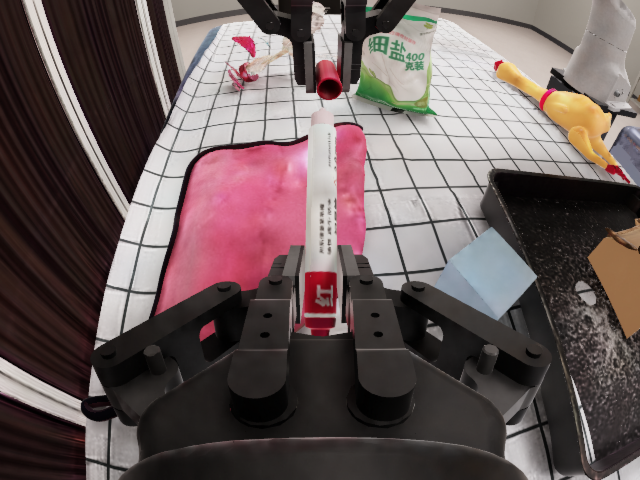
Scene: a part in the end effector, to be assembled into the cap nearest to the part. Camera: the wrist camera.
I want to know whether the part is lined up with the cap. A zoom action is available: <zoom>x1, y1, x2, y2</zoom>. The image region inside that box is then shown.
<zoom>260, 60, 380, 180</zoom>
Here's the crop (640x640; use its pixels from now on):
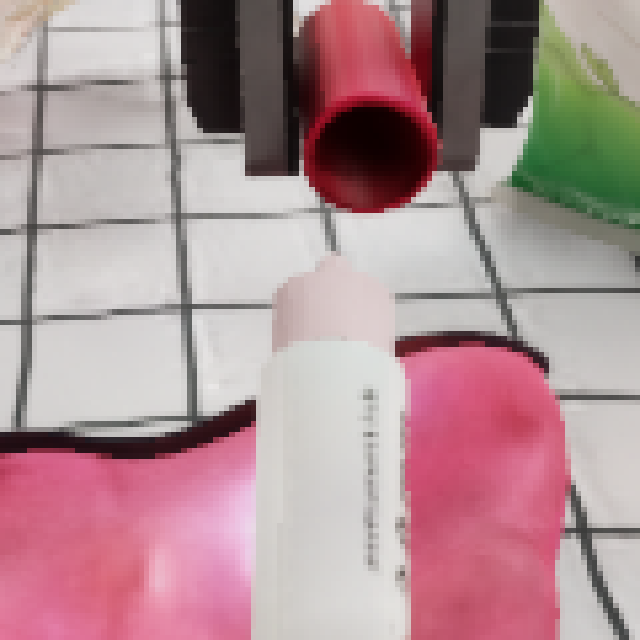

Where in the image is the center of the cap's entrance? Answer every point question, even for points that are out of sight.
x=370, y=156

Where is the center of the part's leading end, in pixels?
x=333, y=256

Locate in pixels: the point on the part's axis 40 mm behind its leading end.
x=330, y=592

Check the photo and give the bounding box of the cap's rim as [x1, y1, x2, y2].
[312, 105, 429, 207]

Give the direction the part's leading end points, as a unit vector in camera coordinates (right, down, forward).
[0.01, -0.98, 0.22]

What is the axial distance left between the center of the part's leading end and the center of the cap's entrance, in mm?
25 mm

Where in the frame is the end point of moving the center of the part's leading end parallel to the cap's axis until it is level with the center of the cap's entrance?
x=318, y=155

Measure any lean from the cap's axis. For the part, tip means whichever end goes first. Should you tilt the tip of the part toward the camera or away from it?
away

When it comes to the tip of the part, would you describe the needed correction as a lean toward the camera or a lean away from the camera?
Away

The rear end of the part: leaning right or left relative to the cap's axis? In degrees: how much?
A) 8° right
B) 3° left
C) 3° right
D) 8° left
D
